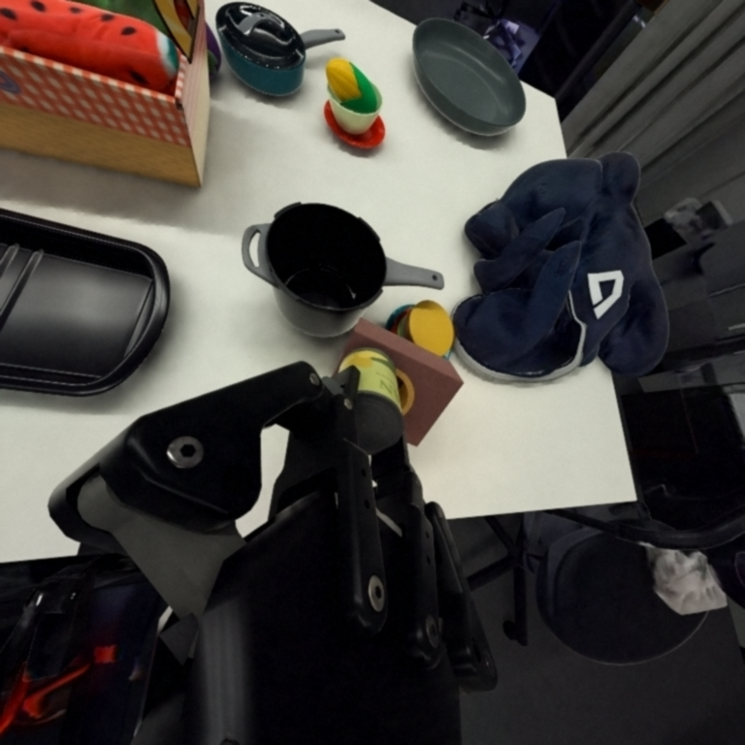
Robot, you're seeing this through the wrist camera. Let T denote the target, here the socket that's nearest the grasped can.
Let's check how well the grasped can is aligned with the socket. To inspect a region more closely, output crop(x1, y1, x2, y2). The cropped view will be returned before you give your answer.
crop(300, 290, 460, 450)
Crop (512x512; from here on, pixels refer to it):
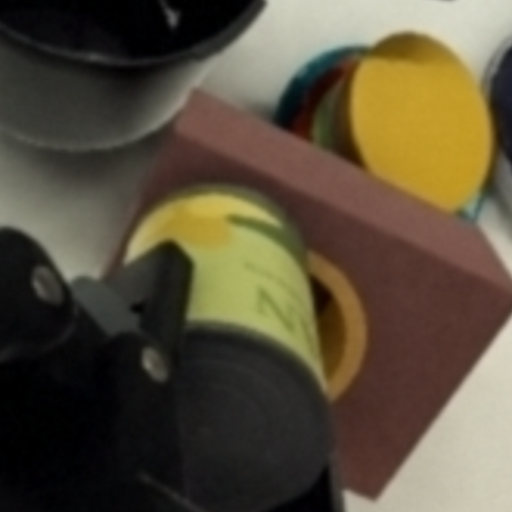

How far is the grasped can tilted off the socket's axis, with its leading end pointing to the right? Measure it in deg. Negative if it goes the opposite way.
-2

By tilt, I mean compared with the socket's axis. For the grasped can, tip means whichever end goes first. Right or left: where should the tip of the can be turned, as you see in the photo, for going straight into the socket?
right

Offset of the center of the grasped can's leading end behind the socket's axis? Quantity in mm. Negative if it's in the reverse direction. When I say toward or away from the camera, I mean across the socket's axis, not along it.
-20.8

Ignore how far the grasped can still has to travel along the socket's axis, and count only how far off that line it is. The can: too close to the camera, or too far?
Too close

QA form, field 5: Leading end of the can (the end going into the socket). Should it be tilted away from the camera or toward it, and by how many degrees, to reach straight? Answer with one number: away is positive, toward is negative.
3°

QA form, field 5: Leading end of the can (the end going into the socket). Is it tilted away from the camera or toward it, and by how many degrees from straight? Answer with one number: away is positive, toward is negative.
-3°

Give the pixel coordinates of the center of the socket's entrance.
(258, 337)

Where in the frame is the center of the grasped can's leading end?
(216, 268)

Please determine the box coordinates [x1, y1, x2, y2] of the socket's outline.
[171, 258, 346, 410]

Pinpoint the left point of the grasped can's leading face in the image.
(124, 261)

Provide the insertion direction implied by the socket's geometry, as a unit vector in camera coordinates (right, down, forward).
[0.05, -0.42, 0.91]

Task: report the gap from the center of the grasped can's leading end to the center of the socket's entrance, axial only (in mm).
4.9 mm

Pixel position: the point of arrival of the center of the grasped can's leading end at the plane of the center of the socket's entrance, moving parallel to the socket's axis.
(217, 259)

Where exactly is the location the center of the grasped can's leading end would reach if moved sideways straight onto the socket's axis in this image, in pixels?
(258, 347)
